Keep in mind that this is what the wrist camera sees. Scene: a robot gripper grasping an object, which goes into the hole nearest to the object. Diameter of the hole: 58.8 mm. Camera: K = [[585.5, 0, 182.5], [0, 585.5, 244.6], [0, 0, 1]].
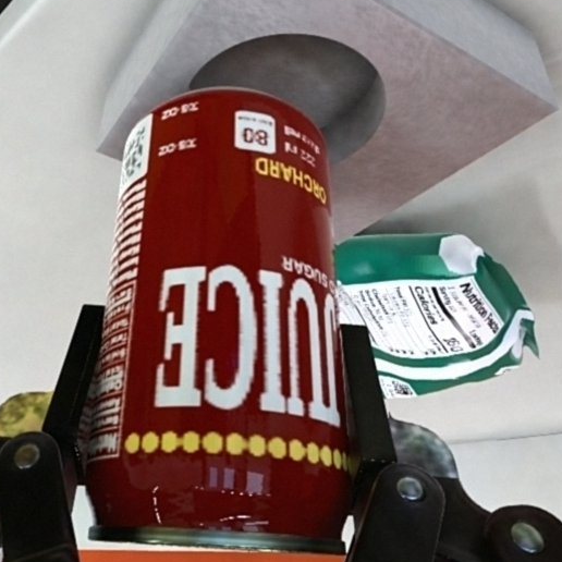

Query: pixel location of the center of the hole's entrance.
(281, 115)

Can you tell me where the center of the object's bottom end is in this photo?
(225, 143)

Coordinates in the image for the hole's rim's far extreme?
(277, 176)

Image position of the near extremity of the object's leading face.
(221, 83)

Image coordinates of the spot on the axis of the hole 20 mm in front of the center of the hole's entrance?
(282, 168)

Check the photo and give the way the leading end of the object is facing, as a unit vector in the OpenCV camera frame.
[0.05, -0.88, 0.46]

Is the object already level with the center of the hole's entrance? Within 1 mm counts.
no

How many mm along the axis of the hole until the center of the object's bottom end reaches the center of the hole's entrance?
10.3 mm

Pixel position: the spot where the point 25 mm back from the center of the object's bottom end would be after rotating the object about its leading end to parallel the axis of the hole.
(222, 215)

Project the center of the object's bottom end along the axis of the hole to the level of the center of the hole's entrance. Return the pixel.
(226, 117)

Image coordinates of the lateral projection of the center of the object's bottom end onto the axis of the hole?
(282, 142)

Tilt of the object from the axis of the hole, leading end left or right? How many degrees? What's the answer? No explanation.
0.6° left

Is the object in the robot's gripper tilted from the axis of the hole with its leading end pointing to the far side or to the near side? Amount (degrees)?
3.2° to the near side
